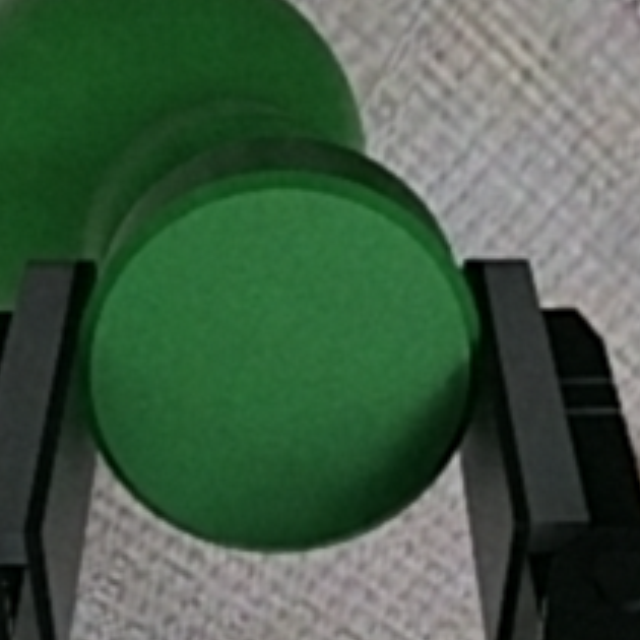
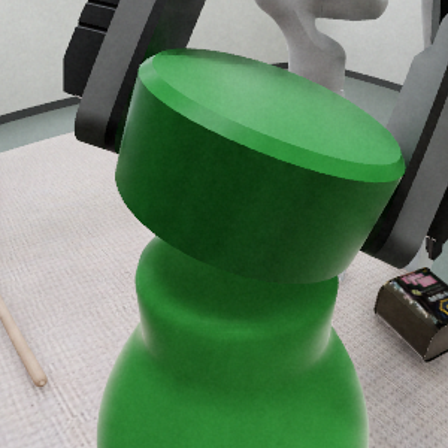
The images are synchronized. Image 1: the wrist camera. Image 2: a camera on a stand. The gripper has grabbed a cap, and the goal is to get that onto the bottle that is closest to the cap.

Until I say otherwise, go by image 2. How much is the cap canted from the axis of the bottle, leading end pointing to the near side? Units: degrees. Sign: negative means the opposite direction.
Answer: -3
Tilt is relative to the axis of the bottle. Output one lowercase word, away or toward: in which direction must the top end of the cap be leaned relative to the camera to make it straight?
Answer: away
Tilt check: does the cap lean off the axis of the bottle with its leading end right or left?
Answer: Left
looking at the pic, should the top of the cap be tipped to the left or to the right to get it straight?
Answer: left
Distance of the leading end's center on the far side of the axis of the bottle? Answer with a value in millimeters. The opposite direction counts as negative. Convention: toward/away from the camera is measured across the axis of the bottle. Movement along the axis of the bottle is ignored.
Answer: 2.9
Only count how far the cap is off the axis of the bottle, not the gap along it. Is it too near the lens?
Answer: No
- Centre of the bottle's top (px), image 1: [254, 262]
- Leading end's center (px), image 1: [281, 313]
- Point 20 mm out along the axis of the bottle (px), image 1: [312, 315]
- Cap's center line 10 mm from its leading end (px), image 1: [282, 345]
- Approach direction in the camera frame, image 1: [-0.40, -0.18, 0.90]
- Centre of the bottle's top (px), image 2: [237, 258]
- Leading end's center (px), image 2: [241, 195]
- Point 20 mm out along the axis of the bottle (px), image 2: [239, 142]
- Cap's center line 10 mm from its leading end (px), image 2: [263, 140]
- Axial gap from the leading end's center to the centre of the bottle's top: 10.1 mm
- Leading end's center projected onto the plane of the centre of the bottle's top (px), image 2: [240, 249]
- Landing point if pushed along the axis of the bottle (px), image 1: [253, 286]
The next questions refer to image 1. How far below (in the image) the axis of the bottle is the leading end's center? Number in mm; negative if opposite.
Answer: 3.0
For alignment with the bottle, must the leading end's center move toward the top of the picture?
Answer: Yes
